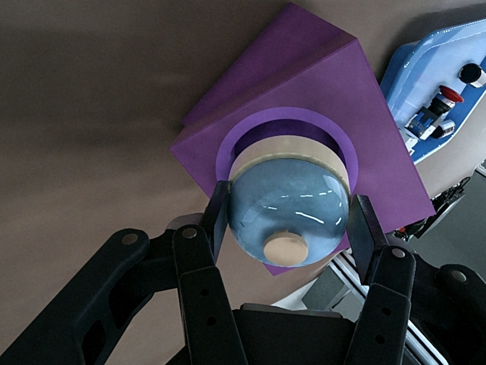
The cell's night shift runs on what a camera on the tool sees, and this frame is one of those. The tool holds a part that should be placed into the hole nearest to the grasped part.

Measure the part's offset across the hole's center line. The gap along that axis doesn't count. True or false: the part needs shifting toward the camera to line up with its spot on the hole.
True

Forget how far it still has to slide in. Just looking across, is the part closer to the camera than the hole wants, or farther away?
farther away

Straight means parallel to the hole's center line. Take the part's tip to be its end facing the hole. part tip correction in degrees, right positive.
-1.7

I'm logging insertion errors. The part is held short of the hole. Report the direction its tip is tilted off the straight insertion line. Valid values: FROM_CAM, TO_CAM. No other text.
TO_CAM

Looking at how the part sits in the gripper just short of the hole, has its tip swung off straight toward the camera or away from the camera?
Its tip has swung 6.6° toward the camera.

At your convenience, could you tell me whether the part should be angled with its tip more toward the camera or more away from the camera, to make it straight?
Away

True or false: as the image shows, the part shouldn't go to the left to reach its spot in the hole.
False
